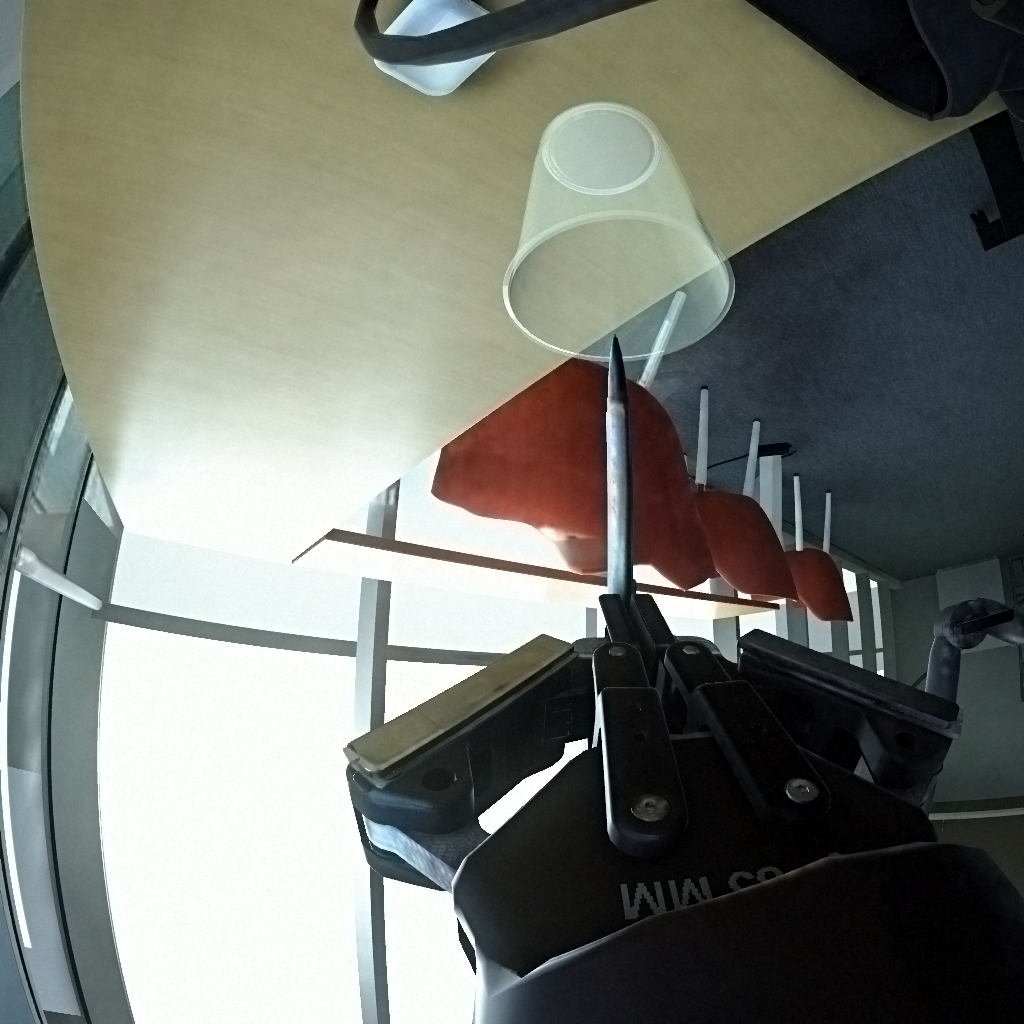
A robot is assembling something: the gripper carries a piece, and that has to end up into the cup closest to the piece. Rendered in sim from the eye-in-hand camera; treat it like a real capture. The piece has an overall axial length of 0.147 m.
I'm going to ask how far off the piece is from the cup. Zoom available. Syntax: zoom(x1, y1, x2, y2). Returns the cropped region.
zoom(340, 90, 760, 510)
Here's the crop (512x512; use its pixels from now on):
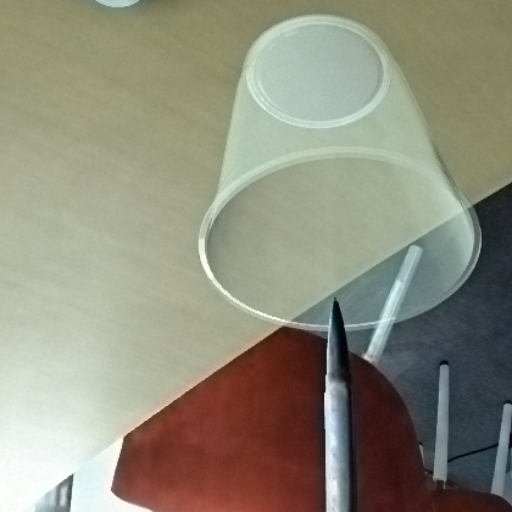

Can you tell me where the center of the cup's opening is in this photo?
x=341, y=255

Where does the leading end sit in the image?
x=335, y=297

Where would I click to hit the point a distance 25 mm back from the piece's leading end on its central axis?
x=338, y=373

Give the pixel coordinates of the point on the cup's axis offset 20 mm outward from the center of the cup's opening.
x=347, y=301

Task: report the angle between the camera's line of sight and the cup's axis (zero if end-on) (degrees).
48.8

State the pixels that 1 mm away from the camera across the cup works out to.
1.9

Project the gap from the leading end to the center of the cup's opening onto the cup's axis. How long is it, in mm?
22.9 mm

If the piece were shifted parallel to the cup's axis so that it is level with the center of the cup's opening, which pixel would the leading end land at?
x=329, y=243

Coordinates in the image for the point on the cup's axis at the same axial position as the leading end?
x=347, y=308

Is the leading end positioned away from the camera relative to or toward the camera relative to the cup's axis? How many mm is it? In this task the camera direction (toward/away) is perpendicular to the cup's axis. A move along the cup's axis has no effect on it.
6.3 mm toward

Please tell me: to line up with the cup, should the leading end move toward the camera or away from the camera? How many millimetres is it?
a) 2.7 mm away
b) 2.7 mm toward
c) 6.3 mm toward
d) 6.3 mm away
d

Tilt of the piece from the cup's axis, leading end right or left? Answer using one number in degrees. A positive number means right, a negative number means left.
2.7

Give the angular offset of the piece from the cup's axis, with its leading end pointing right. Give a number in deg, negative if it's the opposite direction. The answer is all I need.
2.7

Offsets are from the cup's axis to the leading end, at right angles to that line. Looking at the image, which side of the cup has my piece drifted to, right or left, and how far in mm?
Left, 3.6 mm

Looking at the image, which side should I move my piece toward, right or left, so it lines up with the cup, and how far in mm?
Right, 3.6 mm

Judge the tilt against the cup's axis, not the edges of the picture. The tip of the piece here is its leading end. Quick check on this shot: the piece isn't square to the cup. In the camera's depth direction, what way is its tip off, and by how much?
Toward the camera, 11.8°

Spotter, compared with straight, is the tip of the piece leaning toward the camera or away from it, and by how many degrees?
Toward the camera, 11.8°
